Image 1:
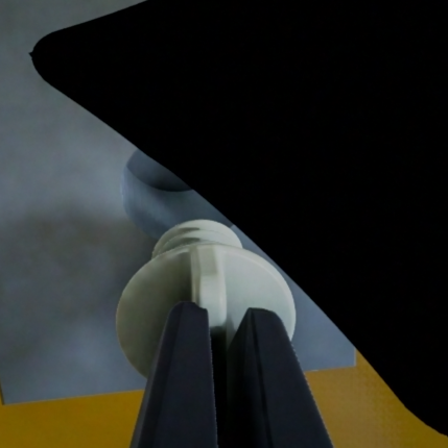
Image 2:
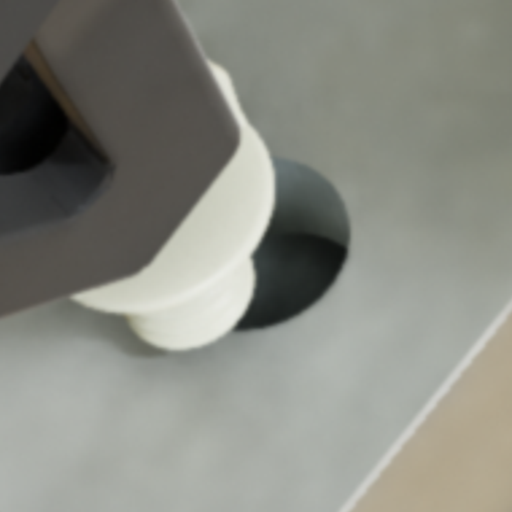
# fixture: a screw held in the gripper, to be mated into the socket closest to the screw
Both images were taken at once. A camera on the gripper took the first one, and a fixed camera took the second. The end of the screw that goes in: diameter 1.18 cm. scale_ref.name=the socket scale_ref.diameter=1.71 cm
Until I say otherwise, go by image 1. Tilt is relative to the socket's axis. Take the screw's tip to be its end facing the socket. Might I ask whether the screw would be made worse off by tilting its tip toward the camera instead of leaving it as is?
No

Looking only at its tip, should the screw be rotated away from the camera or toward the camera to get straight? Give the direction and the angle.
Toward the camera, 2.6°

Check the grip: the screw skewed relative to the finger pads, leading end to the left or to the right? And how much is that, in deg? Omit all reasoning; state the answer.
0.8 degrees left

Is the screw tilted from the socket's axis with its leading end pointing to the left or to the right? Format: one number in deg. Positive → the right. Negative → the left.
+0.9

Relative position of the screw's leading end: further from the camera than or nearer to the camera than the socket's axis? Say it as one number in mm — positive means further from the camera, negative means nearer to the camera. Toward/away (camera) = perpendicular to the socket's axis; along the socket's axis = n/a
+8

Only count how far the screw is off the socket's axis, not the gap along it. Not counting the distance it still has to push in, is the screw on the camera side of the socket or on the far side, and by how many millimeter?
On the far side, 8 mm.
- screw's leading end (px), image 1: (198, 253)
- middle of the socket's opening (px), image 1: (186, 187)
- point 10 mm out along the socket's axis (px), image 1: (193, 228)
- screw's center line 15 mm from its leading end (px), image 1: (207, 322)
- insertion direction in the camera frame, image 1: [-0.07, -0.42, 0.90]
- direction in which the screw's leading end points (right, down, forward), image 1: [-0.05, -0.39, 0.92]
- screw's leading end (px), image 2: (190, 295)
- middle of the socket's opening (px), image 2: (251, 242)
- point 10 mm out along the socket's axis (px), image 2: (226, 185)
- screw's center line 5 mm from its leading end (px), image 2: (177, 266)
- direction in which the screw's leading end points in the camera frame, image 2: [0.34, 0.44, 0.83]
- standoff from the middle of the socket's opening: 4 mm
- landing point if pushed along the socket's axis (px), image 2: (200, 313)
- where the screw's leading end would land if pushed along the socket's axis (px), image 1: (195, 238)
